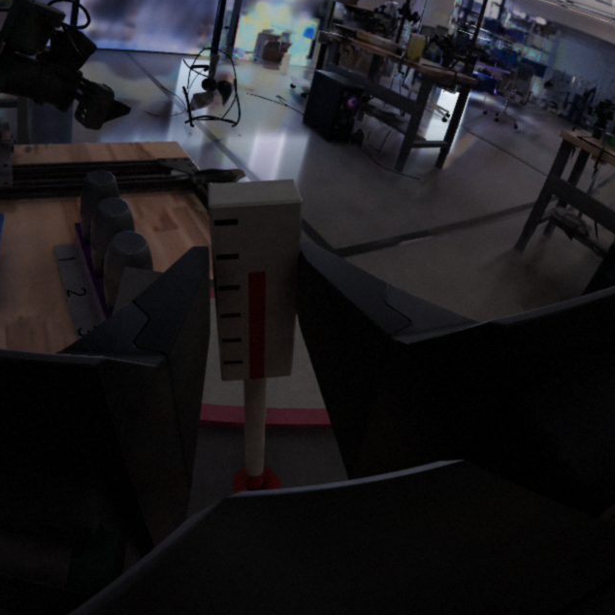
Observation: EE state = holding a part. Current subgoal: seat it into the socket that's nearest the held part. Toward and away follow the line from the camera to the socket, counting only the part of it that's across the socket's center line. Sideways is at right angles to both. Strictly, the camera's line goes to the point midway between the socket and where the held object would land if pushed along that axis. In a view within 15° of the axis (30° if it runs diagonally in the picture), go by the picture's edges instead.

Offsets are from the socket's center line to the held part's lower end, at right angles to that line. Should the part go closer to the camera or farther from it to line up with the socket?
Farther

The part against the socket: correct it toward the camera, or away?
away

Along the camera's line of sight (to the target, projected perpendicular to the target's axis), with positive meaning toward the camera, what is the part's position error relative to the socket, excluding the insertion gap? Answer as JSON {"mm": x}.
{"mm": 4.3}

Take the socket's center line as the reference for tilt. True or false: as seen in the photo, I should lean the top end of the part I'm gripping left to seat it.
False

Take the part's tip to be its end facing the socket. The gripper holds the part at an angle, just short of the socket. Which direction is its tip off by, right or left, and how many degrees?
Right, 12 degrees

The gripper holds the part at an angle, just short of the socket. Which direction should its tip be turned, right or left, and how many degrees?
Left, 12 degrees

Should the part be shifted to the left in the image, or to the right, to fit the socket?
It should be shifted to the right.

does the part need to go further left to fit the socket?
no
